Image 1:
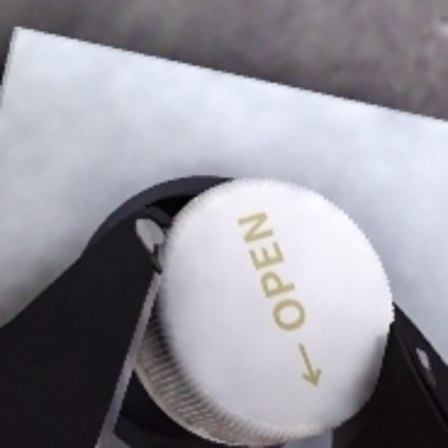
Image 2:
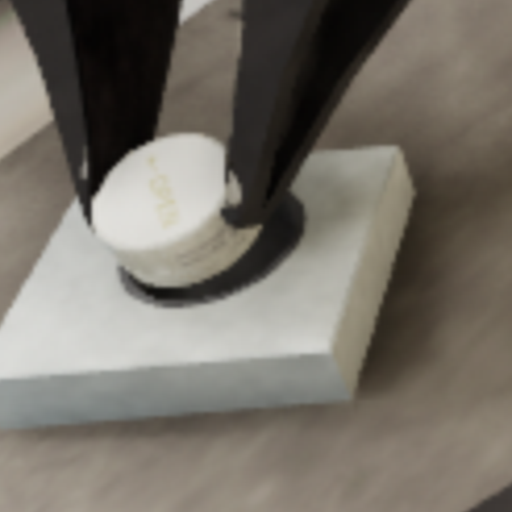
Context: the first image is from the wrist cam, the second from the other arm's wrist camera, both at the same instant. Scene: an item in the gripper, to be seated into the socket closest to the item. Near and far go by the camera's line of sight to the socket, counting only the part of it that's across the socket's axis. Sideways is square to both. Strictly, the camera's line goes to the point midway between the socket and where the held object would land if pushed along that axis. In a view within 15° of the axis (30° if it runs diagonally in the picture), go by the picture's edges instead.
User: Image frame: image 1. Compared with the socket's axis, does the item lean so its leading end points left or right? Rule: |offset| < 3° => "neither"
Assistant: Left

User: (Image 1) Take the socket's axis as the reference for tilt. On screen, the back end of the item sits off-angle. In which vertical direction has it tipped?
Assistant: Up

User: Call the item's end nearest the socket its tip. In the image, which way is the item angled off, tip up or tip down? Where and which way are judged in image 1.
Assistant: Tip down
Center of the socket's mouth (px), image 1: [208, 317]
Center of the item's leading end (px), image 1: [235, 321]
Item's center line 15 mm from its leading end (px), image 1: [279, 298]
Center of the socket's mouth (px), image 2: [213, 241]
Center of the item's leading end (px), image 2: [194, 227]
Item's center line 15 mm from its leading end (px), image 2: [163, 189]
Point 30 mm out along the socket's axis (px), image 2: [166, 139]
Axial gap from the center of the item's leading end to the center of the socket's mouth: 5.1 mm
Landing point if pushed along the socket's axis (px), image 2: [202, 243]
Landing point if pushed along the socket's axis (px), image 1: [225, 318]

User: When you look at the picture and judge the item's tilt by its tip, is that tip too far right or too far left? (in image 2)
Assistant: The tip is too far right.

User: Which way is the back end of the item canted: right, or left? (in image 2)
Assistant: It's canted left.
